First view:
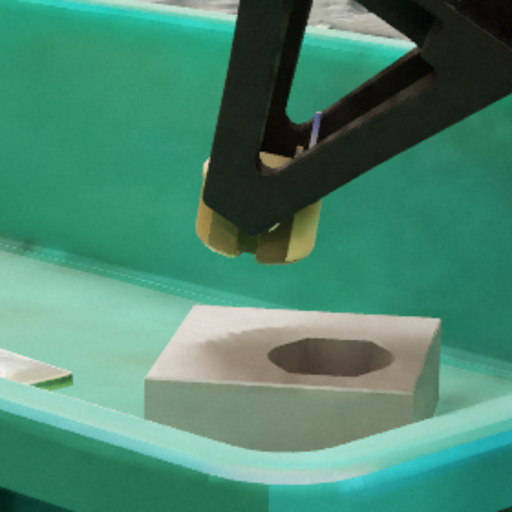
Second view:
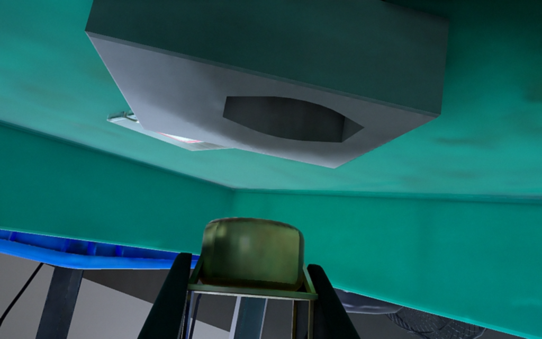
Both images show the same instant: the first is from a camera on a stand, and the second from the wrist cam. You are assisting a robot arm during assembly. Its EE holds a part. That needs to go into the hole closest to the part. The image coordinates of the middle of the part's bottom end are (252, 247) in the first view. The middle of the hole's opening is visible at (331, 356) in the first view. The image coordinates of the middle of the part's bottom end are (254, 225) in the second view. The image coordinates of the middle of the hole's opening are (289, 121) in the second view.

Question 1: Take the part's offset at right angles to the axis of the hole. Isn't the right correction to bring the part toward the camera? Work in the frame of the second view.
Yes
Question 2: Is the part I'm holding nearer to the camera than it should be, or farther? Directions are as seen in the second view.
It's farther than it should be.
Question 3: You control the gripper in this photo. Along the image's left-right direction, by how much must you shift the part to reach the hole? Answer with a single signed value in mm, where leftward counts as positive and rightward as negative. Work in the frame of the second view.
-4.2 mm
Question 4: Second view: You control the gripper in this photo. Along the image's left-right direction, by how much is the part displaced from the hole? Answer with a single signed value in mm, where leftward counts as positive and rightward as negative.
+4.2 mm
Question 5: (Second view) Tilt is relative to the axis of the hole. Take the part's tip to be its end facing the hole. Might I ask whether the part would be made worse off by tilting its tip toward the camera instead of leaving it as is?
No
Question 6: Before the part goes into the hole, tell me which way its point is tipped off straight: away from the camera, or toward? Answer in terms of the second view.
Away
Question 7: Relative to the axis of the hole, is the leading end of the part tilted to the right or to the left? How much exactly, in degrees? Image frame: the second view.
Left, 5°
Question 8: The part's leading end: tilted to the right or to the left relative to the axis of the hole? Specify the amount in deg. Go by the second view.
Left, 5°
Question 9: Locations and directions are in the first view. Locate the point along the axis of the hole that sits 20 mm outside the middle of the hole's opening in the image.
(333, 269)
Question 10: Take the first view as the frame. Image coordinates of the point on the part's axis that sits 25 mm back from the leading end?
(271, 141)
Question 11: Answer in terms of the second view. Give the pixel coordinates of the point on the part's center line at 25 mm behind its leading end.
(245, 328)
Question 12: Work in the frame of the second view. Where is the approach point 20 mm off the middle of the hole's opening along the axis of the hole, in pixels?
(275, 208)
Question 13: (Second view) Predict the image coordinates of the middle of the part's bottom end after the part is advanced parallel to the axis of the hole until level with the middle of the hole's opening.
(269, 139)
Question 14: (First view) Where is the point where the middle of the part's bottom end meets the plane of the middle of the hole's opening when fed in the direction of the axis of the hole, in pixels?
(250, 350)
